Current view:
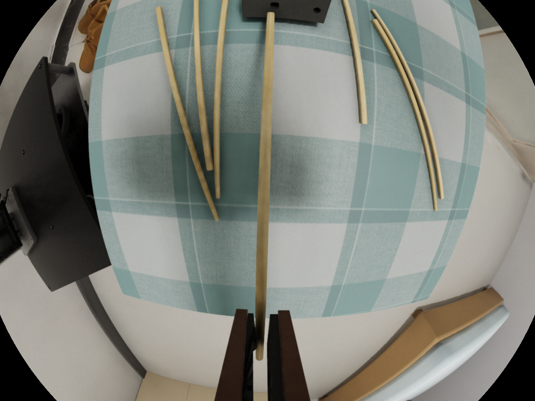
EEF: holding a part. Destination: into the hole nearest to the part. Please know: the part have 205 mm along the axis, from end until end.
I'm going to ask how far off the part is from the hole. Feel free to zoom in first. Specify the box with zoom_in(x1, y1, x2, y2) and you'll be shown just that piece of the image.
zoom_in(220, 0, 320, 100)
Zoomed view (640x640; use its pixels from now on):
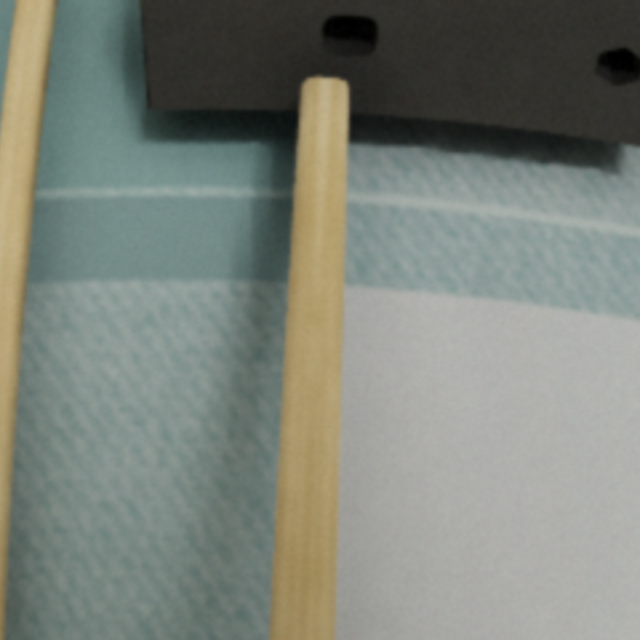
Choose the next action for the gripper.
Swing the part's tail end 3 degrees away from the camera, pivoting on its leading end. Move the part 3 mm right and 5 mm towards the camera. Then push it straight in.
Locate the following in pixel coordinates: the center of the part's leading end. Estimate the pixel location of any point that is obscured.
[324, 93]
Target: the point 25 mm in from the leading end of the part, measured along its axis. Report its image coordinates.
[319, 209]
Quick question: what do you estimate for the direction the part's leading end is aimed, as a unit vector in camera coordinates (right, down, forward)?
[0.03, -0.99, 0.11]
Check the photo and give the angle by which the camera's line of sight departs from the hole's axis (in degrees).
30
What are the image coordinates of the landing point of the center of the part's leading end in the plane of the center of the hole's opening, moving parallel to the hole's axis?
[325, 70]
